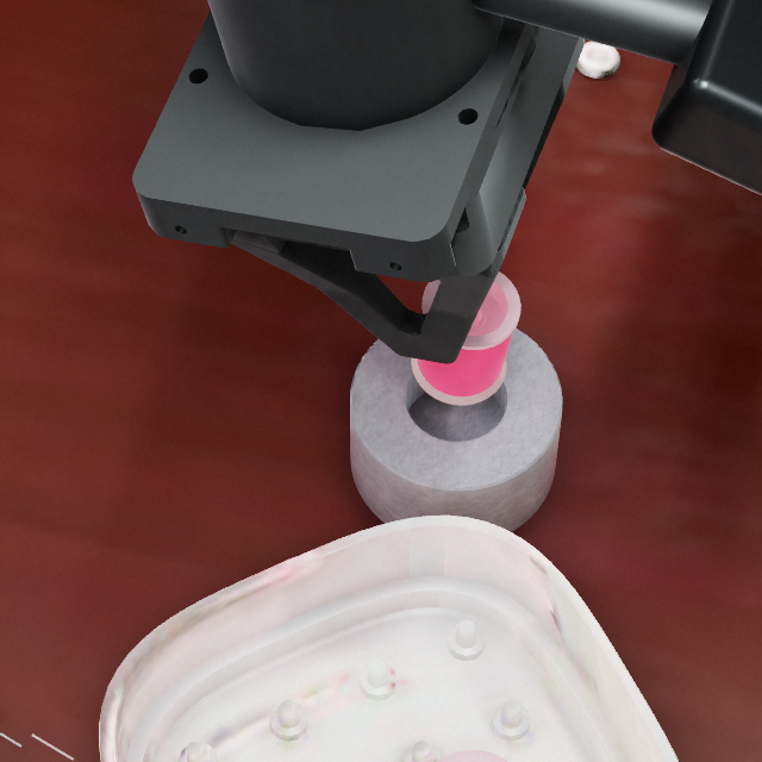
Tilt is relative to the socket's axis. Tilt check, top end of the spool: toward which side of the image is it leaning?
Right
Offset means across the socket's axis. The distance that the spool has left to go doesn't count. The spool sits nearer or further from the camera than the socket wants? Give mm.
Further, 5.3 mm.
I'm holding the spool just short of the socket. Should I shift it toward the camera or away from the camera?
I should shift it toward the camera.
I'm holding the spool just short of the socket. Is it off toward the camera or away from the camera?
It's off away from the camera.
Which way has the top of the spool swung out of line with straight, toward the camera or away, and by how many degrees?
Toward the camera, 3°
